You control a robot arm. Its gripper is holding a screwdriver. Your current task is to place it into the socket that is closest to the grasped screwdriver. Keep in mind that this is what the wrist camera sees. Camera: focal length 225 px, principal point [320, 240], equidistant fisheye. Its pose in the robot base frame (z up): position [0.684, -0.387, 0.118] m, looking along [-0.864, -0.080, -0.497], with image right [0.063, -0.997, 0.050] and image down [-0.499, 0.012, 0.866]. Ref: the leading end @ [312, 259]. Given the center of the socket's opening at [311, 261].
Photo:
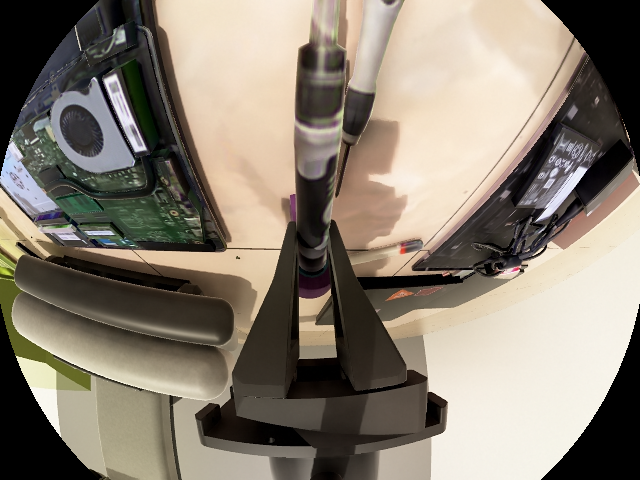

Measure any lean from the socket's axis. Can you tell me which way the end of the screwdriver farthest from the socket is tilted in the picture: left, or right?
Left
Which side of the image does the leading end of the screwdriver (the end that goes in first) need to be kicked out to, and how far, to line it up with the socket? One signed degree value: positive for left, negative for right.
4°
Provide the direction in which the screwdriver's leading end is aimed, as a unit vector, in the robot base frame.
[-1.00, -0.02, 0.01]
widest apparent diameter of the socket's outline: 30 px
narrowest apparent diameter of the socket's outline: 27 px
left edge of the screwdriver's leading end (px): [297, 256]
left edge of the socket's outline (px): [296, 258]
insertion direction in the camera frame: [-0.12, 0.50, 0.86]
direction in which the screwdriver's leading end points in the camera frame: [-0.05, 0.51, 0.86]
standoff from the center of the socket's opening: 3.1 mm
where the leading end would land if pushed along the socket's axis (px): [311, 261]
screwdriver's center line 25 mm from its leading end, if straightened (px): [316, 239]
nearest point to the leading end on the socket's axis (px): [311, 259]
